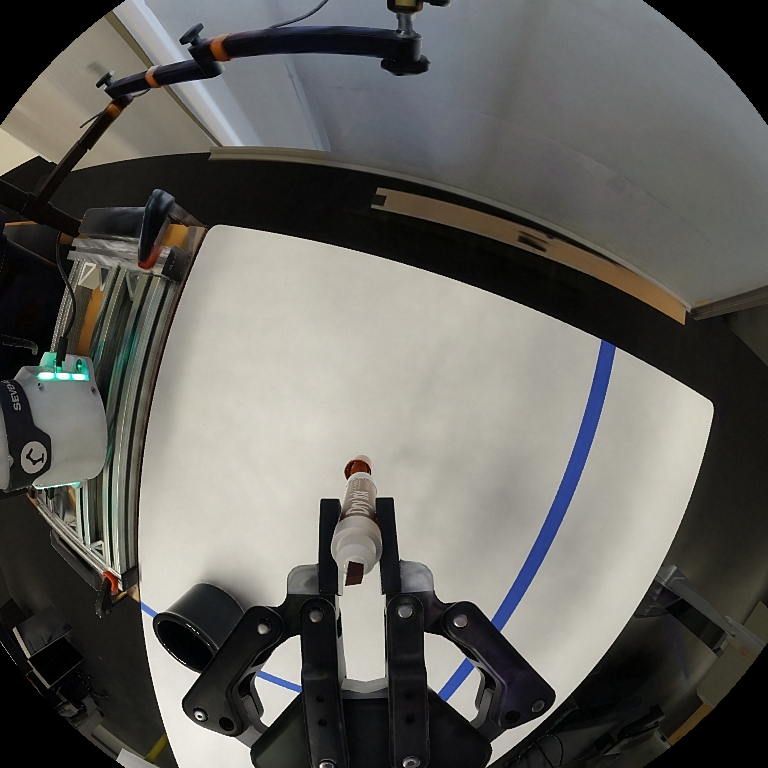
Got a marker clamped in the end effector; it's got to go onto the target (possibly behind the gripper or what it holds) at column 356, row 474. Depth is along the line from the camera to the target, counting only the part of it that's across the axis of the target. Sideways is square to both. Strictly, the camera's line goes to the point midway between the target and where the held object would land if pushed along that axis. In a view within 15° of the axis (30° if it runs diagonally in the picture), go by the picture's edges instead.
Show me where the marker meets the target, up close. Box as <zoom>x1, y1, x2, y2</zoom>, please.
<zoom>300, 440, 400, 540</zoom>
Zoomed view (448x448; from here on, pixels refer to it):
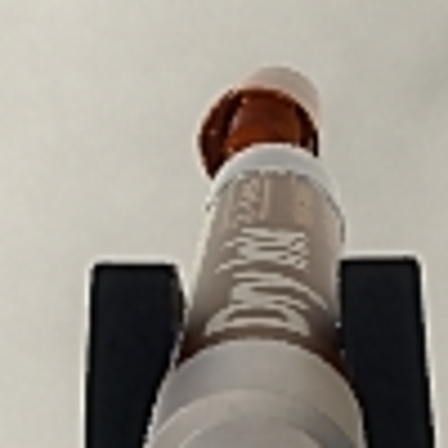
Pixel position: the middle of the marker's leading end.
[275, 206]
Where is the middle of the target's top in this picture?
[253, 156]
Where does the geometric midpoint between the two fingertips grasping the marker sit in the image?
[257, 294]
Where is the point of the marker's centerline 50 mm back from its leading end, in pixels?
[266, 319]
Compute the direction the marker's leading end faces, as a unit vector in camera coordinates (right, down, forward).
[-0.05, 0.08, 1.00]
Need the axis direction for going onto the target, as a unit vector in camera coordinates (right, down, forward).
[0.05, 0.01, 1.00]
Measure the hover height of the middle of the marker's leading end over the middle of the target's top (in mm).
11.5 mm
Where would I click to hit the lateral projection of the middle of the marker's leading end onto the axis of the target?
[242, 179]
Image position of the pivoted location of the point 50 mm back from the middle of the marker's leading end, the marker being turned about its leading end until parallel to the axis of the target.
[216, 350]
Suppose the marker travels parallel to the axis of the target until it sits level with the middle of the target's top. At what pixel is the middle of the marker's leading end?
[284, 182]
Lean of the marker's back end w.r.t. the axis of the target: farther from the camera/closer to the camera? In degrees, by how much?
Closer, 6°
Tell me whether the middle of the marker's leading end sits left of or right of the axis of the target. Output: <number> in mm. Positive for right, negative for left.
+5.6
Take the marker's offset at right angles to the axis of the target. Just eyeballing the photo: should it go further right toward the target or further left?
It should go further left.
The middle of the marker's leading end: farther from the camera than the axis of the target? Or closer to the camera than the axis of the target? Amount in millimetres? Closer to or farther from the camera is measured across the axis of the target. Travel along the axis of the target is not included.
Farther, 1.7 mm
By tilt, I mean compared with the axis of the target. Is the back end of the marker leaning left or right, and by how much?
Right, 4°
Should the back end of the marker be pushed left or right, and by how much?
Left, 4°
